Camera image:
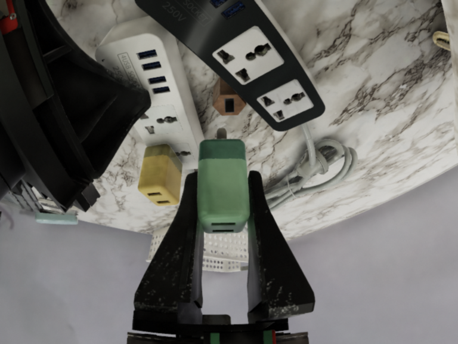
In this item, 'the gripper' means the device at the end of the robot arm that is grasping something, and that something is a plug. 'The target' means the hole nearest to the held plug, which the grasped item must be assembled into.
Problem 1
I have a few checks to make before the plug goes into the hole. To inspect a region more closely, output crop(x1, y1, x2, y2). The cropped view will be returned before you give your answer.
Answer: crop(140, 90, 300, 250)
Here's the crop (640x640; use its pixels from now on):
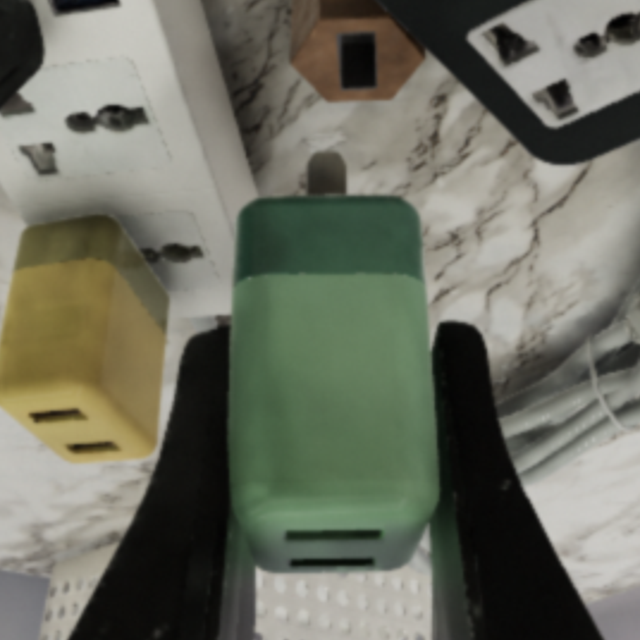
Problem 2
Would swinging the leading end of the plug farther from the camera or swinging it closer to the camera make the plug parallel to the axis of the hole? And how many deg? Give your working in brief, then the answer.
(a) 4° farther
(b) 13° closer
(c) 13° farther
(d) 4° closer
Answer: If it were straight, the plug would be seen about 51° from end-on
It's seen about 55° from end-on
Its back end leans 55 - 51 = 4° farther from the camera, so its leading end points closer to the camera
So: a
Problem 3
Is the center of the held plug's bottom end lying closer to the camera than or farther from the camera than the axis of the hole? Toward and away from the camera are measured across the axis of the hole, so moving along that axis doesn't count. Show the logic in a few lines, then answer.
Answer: Leading end at (325, 175), hole at (357, 61)
Gap along the axis ≈ 36.3 mm
Pushed straight in, it lands at (327, 28)
Its miss has a component of 34.0 px closer to the camera
Scale that way ≈ 3.71 px/mm
Offset = 34.0 / 3.71 = 9.2 mm
So: closer
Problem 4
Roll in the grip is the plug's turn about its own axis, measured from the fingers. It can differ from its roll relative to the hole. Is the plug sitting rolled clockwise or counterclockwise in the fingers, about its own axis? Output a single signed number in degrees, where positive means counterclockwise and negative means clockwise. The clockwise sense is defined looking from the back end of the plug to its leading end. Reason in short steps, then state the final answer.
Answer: Across its leading end, its midline runs from (309, 175) to (341, 175)
Square in the fingers, that would run from (309, 176) to (341, 175)
So it's rolled about 1° clockwise
So: -1
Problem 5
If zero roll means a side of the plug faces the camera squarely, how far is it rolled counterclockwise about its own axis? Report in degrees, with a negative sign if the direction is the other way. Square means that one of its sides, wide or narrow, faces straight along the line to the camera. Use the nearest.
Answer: -1
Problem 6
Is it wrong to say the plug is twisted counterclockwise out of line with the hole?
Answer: Yes
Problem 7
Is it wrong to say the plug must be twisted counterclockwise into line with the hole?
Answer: No
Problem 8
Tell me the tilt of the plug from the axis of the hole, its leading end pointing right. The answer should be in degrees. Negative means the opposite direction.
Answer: -1
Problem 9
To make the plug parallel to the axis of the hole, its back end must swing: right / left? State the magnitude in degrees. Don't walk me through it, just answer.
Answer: left, 1°
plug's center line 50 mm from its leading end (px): (331, 467)
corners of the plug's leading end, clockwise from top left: (309, 150), (342, 150), (340, 199), (310, 199)
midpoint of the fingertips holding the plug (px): (329, 388)
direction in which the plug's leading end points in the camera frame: [-0.03, -0.90, 0.43]
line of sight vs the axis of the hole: 44°
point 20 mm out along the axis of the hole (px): (359, 137)
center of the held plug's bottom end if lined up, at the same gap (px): (360, 208)
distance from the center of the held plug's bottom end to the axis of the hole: 10.9 mm
